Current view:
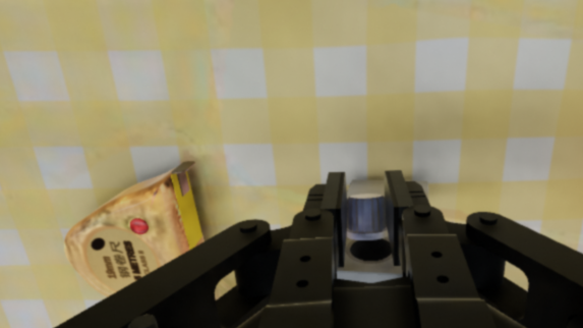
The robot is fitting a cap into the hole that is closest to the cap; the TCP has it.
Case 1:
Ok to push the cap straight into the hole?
No. Swing the cap's back end 17 degrees to the near side, pivoting on its leading end. Shift the cap 2 mm right. Then slide it straight in.
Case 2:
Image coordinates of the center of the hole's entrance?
x=371, y=248
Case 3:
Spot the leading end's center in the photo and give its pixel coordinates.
x=367, y=235
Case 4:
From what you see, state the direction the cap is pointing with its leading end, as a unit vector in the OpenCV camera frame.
[0.04, 1.00, 0.05]
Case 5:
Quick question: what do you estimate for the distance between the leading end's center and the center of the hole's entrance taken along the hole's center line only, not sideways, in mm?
6 mm
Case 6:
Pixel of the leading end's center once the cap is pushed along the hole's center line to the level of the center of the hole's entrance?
x=367, y=248
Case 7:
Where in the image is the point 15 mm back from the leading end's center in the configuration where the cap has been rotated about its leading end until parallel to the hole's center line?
x=366, y=202
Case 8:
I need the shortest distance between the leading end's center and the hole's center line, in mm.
2 mm
